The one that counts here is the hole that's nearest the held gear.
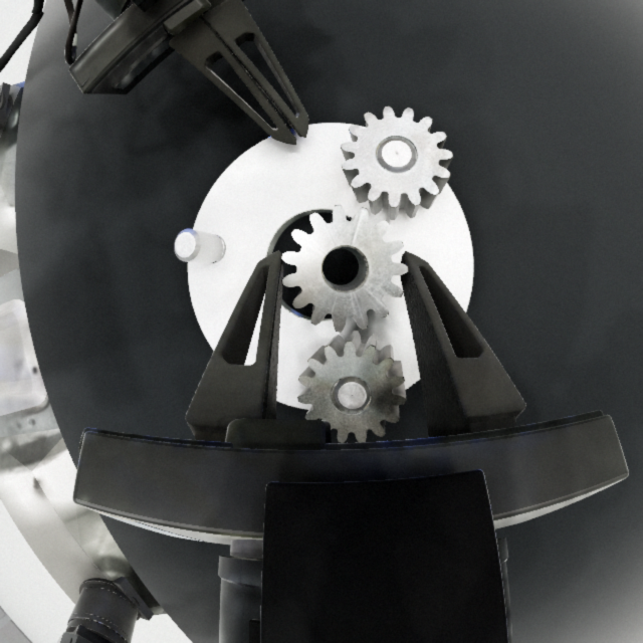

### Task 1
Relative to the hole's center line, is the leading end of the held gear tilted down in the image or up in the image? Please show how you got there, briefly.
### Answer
Leading end at (340, 266)
20 mm back along its center line: (343, 268)
If it were straight, that would be at (332, 264)
The difference has a component of 3.6 px down in the image
At about 2.9 px/mm, that's 3.6 / 2.9 = 1.2 mm
Its tail end leans asin(1.2 / 20) = 3° that way, so its leading end points up in the image
Final answer: up

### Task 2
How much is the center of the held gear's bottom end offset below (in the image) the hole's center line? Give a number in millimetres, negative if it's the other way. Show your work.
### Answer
Leading end at (340, 266), hole at (318, 264)
Gap along the axis ≈ 11.0 mm
Pushed straight in, it lands at (343, 267)
Its miss has a component of 3.5 px down in the image
Scale that way ≈ 2.27 px/mm
Offset = 3.5 / 2.27 = 1.5 mm
Final answer: 1.5
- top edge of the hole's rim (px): (318, 208)
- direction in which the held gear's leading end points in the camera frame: [0.00, -0.19, 0.98]
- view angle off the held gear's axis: 4°
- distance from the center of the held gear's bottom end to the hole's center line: 11.4 mm
